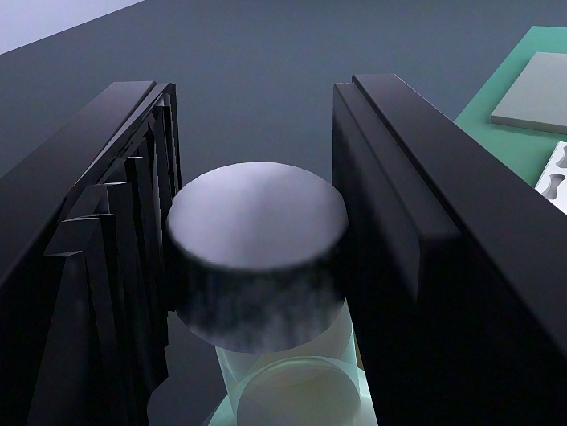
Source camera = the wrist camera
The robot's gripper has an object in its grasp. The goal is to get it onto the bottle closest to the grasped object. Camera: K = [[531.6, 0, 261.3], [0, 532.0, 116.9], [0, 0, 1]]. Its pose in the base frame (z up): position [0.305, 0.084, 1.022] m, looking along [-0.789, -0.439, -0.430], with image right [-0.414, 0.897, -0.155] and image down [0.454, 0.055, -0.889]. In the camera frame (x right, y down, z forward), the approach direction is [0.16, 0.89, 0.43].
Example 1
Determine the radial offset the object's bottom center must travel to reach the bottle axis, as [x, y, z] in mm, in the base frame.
[-3.5, 0.4, 0.0]
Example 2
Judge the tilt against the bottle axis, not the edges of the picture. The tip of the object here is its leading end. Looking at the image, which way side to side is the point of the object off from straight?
Left
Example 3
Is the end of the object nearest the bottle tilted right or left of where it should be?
left
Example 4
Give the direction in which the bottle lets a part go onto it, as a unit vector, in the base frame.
[0.00, 0.00, -1.00]
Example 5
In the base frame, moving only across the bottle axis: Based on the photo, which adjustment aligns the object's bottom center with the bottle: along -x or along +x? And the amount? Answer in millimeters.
3.5 mm -x
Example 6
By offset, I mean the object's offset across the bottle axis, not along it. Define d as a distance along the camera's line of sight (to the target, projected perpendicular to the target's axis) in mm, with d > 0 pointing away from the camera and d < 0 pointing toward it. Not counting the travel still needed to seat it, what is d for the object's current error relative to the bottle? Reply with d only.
-2.8
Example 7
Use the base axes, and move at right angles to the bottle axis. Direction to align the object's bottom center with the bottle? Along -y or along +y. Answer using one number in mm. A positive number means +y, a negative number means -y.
0.4
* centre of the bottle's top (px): (282, 324)
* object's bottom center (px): (259, 286)
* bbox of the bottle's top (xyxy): [214, 275, 352, 387]
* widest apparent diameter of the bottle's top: 139 px
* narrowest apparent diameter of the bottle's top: 109 px
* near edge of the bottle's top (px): (295, 385)
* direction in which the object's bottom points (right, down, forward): [0.01, 0.90, 0.44]
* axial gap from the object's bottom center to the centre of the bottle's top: 11.4 mm
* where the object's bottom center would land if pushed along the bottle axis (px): (270, 341)
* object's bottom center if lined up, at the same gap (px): (271, 270)
